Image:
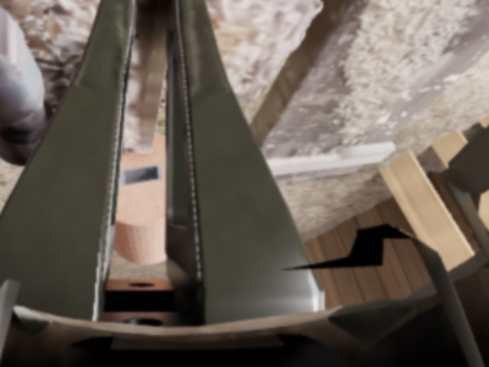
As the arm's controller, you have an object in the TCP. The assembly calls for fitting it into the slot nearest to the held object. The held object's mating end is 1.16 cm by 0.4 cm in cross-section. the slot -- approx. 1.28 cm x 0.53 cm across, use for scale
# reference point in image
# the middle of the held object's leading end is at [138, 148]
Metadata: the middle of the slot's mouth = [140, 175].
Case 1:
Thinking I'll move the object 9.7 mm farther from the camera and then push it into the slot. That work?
Not yet. That move goes the wrong way. Tilt the object's back end 6° left and 3° closer to the camera, pivoting on its leading end. Turn it 12° counterclockwise, as seen from its back end. Shift the object 9.7 mm closer to the camera. Then push it straight in.
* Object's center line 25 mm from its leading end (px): [141, 111]
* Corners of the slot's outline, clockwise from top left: [122, 171], [156, 165], [159, 178], [124, 184]
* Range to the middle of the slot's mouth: 18.1 cm
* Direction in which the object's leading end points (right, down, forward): [-0.12, 0.58, 0.81]
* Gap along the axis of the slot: 2.3 mm
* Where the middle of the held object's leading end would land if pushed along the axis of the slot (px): [138, 151]
